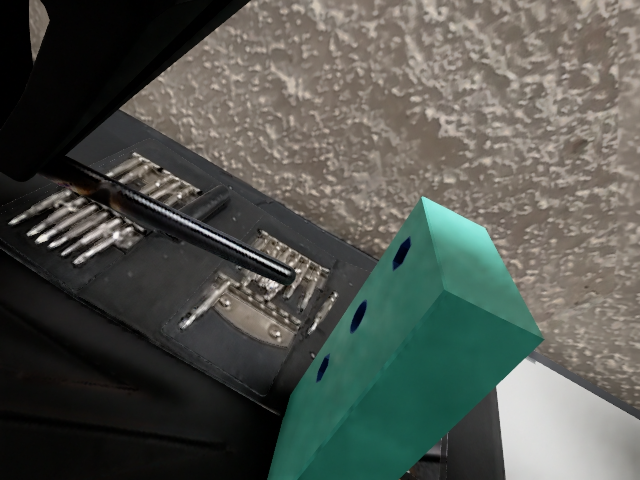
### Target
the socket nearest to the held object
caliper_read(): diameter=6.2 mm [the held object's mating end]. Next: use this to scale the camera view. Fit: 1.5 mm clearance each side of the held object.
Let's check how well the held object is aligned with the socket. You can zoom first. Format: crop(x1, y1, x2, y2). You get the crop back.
crop(160, 130, 450, 420)
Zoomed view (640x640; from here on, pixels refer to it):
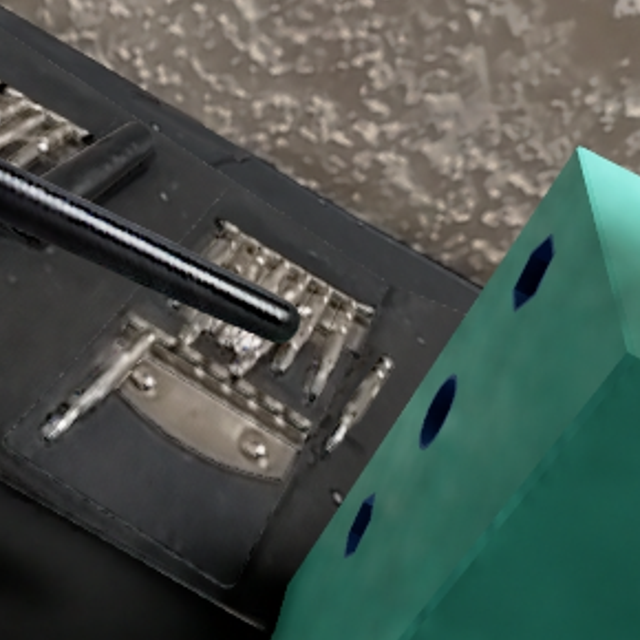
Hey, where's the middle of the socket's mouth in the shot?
(437, 411)
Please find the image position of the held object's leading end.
(298, 330)
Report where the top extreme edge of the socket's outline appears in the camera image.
(453, 377)
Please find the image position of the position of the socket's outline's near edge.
(446, 416)
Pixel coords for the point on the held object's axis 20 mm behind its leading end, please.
(148, 259)
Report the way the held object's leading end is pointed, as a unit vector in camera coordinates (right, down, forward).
[0.90, 0.43, 0.07]
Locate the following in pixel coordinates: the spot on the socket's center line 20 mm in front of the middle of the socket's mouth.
(294, 343)
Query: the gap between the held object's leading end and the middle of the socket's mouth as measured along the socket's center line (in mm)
20 mm
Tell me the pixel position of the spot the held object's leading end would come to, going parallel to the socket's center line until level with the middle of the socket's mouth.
(446, 400)
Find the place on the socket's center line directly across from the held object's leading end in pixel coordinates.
(292, 341)
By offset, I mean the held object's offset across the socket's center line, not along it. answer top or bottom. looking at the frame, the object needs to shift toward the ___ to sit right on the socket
bottom
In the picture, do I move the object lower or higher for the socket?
Move it lower in the picture.
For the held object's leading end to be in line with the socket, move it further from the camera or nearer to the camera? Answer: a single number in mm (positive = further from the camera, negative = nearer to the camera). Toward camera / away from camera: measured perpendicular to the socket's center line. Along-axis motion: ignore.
2
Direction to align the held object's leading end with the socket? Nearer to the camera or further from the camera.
Further
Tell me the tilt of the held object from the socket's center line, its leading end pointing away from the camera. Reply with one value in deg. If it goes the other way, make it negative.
-1
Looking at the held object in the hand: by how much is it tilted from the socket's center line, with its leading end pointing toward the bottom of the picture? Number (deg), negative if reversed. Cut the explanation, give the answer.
0
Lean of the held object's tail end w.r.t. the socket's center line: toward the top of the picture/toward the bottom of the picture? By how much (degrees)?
0 deg
